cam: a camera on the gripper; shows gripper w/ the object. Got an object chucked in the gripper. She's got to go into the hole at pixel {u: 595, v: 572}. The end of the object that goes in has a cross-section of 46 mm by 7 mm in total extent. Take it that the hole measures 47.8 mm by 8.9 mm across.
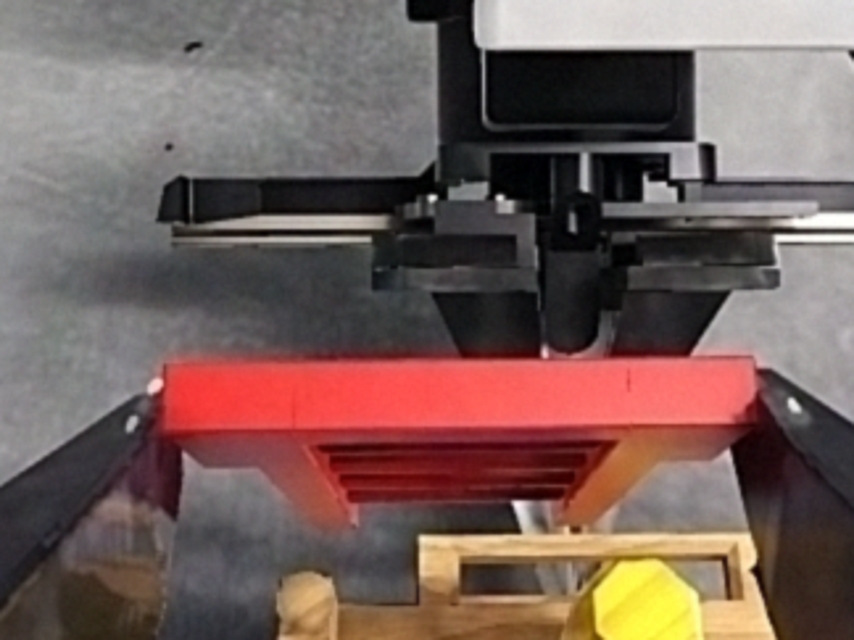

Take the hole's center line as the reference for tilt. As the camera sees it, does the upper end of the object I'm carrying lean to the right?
Yes
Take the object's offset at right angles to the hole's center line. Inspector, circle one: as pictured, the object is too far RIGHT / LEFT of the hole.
Left
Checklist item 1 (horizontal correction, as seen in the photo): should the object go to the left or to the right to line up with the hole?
Right
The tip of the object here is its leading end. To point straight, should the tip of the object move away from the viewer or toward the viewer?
toward
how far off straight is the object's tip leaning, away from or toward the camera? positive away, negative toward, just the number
+12°
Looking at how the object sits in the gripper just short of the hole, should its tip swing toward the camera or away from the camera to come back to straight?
Its tip should swing 12° toward the camera.
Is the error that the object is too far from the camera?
Yes
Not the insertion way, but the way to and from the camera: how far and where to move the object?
3 mm closer to the camera
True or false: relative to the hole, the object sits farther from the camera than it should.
True
